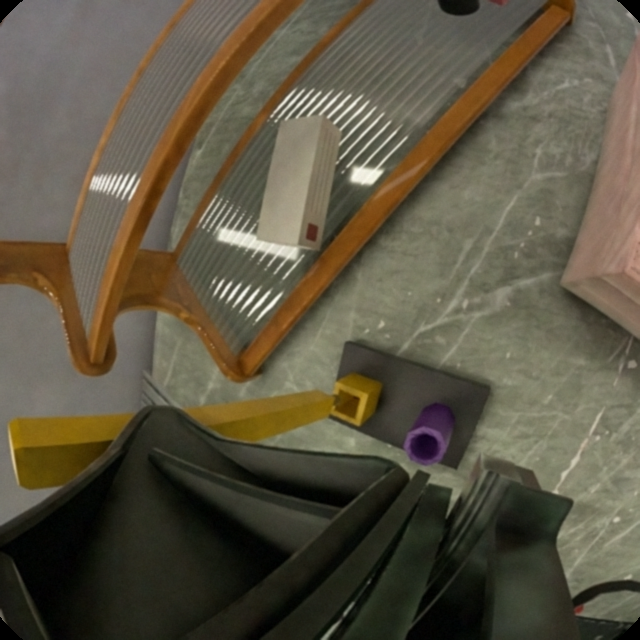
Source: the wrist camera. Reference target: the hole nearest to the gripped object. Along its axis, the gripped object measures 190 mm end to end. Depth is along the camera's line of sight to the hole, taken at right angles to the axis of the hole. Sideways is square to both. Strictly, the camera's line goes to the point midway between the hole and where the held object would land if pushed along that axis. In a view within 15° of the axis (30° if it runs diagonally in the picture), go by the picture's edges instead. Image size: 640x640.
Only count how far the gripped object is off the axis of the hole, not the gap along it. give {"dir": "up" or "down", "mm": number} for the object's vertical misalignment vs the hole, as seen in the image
{"dir": "up", "mm": 7.0}

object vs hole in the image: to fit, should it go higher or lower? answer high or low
low

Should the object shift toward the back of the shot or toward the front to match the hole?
Toward the front

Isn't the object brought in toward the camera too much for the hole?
No

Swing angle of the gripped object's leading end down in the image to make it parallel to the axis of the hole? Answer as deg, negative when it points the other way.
-7

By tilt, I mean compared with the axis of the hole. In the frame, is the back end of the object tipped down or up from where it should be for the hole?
up

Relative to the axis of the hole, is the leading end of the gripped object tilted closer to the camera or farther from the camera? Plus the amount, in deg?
8 deg farther

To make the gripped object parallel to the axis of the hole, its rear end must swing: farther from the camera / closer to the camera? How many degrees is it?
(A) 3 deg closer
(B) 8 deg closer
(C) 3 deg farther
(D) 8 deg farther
D

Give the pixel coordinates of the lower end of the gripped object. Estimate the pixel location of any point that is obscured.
(337, 399)

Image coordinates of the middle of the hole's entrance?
(347, 404)

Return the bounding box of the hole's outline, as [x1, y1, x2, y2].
[334, 389, 361, 418]

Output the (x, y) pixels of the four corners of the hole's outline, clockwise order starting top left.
(339, 389), (361, 397), (355, 418), (334, 409)

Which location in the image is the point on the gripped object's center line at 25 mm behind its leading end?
(320, 403)

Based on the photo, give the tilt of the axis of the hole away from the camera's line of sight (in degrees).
32

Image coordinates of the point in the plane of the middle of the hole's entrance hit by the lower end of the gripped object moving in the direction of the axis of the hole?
(339, 398)

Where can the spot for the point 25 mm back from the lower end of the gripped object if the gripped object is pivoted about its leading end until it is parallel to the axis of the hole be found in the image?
(319, 410)
